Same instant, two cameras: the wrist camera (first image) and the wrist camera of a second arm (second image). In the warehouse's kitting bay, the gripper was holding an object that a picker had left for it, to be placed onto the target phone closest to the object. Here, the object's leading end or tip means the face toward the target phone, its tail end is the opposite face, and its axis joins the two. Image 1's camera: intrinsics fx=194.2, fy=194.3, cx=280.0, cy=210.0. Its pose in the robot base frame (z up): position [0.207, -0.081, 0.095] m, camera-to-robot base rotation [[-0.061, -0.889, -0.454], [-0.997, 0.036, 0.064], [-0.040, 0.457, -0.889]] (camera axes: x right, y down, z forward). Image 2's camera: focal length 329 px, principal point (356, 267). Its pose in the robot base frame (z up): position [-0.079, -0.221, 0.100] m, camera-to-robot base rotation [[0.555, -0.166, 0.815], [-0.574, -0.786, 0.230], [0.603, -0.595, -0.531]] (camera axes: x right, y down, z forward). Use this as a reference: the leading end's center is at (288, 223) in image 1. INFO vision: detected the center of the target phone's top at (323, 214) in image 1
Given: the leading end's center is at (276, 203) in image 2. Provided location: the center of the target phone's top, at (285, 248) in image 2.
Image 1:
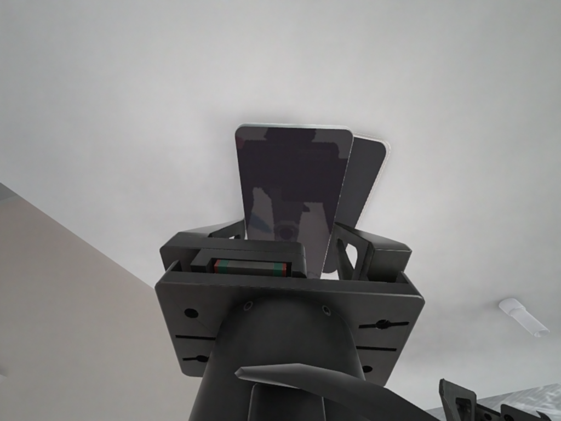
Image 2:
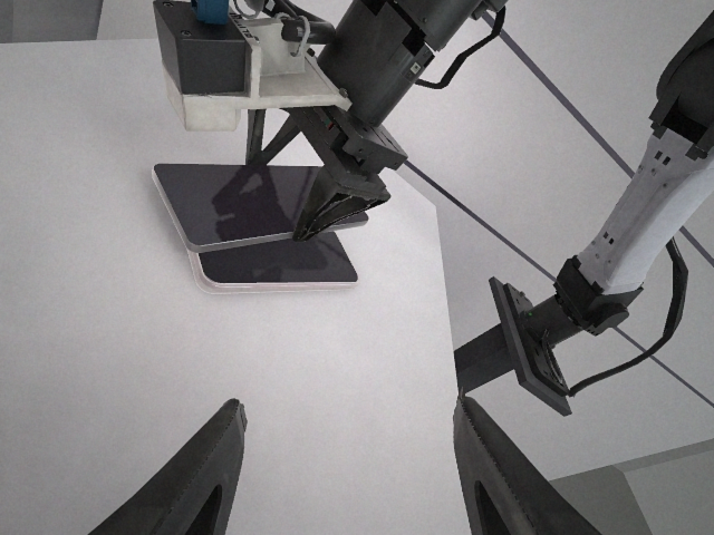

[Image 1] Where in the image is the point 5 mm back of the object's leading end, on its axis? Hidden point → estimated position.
(288, 226)
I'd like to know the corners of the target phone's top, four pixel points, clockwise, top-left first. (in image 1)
(304, 126), (392, 143), (335, 275), (274, 264)
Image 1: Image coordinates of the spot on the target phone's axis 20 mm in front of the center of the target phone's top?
(326, 225)
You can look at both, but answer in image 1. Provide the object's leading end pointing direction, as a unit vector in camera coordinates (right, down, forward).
[0.05, -0.60, 0.80]
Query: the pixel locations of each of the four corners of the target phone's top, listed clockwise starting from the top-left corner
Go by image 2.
(182, 201), (332, 226), (362, 282), (205, 284)
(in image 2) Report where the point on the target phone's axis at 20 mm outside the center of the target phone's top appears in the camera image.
(297, 232)
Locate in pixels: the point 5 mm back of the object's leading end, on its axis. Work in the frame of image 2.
(278, 199)
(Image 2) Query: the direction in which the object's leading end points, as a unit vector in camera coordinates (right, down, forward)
[-0.49, 0.57, 0.66]
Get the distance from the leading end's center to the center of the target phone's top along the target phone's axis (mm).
18 mm
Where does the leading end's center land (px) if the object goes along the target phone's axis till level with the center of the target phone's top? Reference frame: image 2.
(266, 218)
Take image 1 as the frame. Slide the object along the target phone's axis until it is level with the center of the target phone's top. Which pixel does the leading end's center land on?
(288, 213)
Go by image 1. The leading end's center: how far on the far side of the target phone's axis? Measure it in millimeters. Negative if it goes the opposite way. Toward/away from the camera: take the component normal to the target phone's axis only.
-7
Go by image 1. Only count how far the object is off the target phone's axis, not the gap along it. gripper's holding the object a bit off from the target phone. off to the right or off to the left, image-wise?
to the left
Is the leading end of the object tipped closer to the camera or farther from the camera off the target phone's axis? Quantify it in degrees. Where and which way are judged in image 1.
closer, 9 deg
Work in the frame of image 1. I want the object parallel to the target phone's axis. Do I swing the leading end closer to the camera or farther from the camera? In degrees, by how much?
farther, 9 deg
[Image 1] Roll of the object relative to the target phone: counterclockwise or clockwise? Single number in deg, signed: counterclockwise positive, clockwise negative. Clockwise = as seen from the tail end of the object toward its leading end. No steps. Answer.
9
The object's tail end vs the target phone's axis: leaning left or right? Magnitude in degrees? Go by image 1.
left, 2 deg
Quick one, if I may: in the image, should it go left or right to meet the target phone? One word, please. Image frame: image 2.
right
